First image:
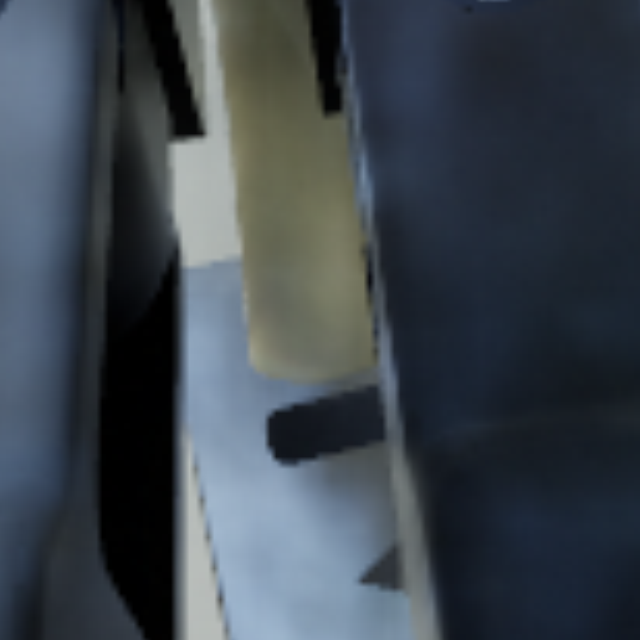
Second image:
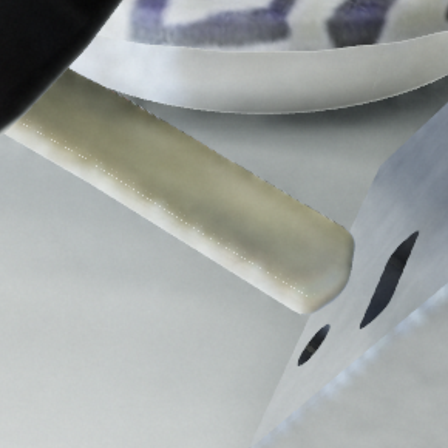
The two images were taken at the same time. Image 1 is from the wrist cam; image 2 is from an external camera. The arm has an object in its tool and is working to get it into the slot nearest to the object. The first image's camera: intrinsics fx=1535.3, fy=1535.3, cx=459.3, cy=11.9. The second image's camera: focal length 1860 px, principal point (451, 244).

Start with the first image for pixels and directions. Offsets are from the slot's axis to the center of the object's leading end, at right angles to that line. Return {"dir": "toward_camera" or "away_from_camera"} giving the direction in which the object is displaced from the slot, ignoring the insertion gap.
{"dir": "away_from_camera"}
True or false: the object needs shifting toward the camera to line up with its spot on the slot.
True
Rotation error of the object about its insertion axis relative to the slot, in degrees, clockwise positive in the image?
+11.4
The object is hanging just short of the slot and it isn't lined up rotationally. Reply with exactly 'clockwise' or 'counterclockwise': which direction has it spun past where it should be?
clockwise
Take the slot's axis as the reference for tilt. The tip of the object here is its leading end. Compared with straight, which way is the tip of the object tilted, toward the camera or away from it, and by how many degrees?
Toward the camera, 9.3°
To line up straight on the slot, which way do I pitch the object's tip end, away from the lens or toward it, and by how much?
Away from the lens, 9.3°
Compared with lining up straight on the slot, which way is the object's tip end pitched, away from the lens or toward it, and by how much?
Toward the lens, 9.3°
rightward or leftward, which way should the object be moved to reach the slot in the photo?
rightward
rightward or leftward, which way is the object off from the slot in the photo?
leftward
